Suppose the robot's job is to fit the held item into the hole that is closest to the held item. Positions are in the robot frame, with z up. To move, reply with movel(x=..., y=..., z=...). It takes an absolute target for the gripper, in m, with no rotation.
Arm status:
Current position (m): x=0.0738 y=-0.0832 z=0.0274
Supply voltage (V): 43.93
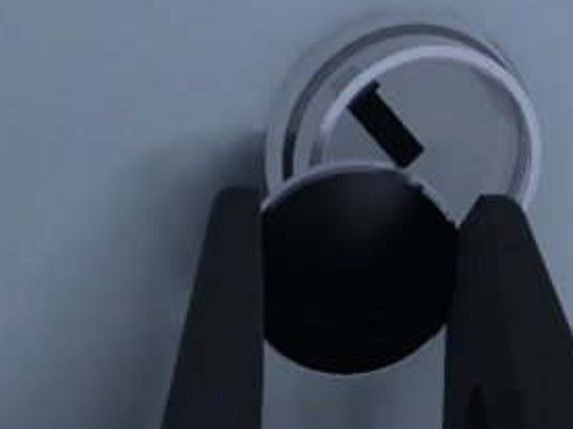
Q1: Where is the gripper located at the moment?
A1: x=0.0738 y=-0.0832 z=0.0274
